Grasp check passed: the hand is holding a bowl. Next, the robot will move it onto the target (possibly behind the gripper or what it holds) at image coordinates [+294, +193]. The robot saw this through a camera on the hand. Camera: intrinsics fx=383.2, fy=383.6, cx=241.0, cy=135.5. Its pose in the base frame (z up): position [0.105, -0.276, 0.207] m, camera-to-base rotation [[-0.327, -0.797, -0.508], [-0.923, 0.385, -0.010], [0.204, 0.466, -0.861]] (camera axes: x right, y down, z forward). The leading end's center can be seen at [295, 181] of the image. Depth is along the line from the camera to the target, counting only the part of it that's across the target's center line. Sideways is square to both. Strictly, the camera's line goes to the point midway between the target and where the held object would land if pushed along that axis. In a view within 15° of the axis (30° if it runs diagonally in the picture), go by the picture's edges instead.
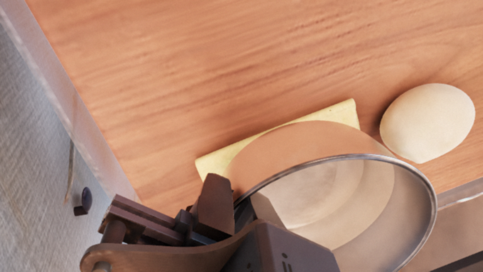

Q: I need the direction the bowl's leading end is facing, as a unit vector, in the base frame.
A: [0.12, -0.08, -0.99]

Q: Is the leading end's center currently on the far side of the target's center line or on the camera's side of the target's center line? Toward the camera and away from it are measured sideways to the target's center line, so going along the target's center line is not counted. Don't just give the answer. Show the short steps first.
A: Leading end at [295, 181], target at [294, 193]
Gap along the axis ≈ 20.1 mm
Pushed straight on, it lands at [285, 163]
Its miss has a component of 30.9 px towards the camera
Scale that way ≈ 1.18 px/mm
Offset = 30.9 / 1.18 = 26.2 mm
Answer: camera's side

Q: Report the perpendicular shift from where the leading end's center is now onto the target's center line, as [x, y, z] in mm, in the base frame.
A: [-26.5, 1.1, 0.0]

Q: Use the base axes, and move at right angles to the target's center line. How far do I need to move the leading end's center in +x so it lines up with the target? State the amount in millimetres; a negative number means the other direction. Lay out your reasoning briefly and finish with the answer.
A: Move right ≈ -4.6 mm, along [0.13, -0.99, 0.00]
Move away from the camera ≈ 26.1 mm, along [-0.99, -0.13, 0.00]
x: -4.6 × 0.13 + 26.1 × -0.99 = -26.4 mm
Answer: -26.4

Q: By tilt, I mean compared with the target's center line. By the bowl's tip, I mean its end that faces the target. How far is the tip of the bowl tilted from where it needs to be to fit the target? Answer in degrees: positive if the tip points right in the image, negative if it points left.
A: +6°

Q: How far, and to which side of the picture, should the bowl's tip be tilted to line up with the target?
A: 6° to the left

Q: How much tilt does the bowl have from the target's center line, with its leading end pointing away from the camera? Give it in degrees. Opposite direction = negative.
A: -6
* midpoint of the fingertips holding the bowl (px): [227, 197]
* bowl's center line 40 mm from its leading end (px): [317, 234]
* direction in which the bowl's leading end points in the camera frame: [-0.17, -0.59, 0.79]
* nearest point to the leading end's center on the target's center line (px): [304, 212]
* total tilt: 8°
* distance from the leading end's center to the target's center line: 26.5 mm
